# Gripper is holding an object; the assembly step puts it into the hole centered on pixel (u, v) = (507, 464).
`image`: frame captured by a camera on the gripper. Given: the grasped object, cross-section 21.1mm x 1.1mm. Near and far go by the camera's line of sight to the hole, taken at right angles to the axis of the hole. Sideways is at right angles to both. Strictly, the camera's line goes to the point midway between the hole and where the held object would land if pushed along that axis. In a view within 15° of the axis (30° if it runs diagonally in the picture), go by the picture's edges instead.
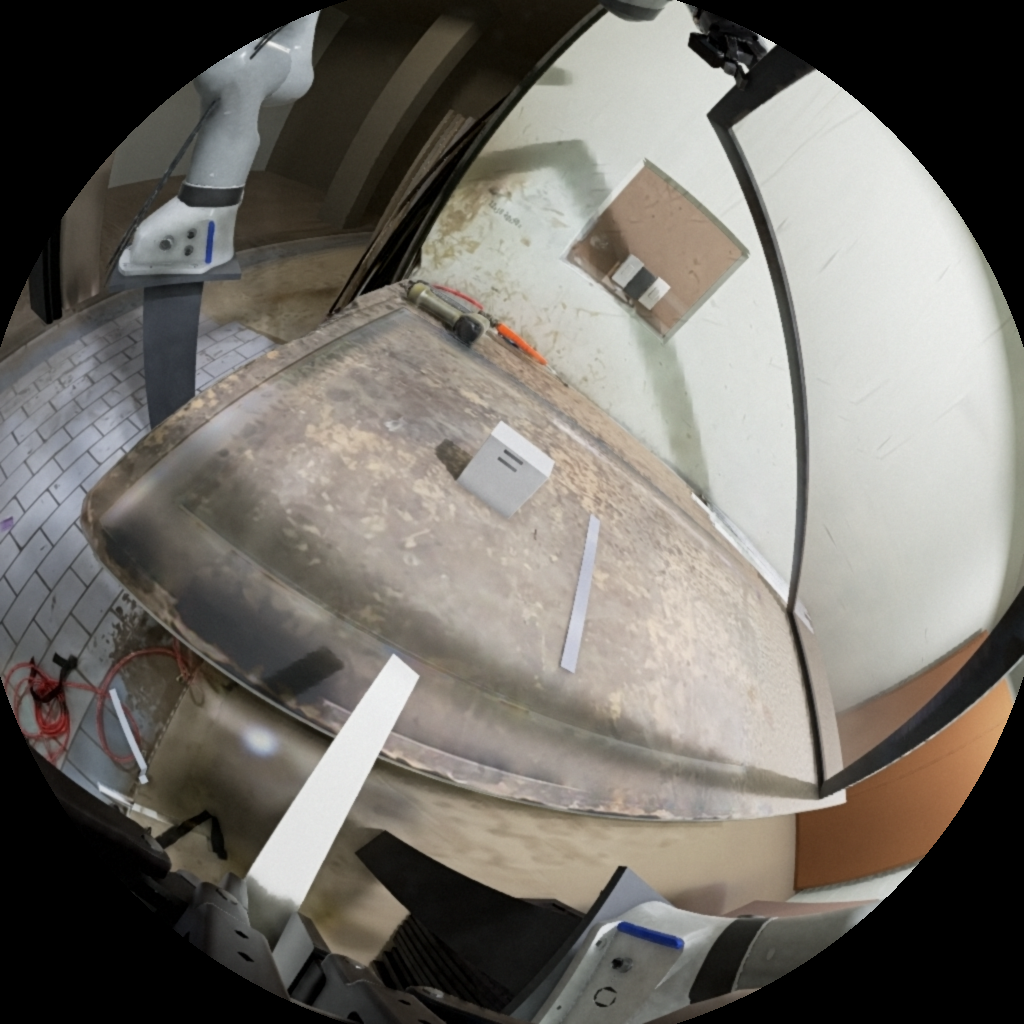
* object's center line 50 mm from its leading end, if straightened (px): (369, 736)

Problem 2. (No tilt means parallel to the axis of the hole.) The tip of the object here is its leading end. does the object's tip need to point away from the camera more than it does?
no

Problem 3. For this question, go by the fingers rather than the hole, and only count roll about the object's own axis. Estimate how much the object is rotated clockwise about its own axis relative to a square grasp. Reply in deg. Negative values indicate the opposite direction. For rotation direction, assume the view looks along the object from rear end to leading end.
+2
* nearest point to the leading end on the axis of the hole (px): (394, 667)
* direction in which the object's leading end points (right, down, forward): [0.07, -0.17, 0.98]

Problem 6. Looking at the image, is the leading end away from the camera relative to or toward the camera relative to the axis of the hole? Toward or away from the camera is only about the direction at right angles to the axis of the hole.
toward

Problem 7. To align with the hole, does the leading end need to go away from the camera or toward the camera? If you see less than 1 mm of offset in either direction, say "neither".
away

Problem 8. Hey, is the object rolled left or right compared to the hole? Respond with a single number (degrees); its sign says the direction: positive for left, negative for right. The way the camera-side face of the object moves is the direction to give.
-5

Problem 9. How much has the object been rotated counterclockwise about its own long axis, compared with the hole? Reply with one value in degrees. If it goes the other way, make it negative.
-5
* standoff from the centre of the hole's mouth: 250.1 mm
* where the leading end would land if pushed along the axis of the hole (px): (516, 458)
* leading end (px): (406, 665)
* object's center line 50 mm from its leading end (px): (375, 717)
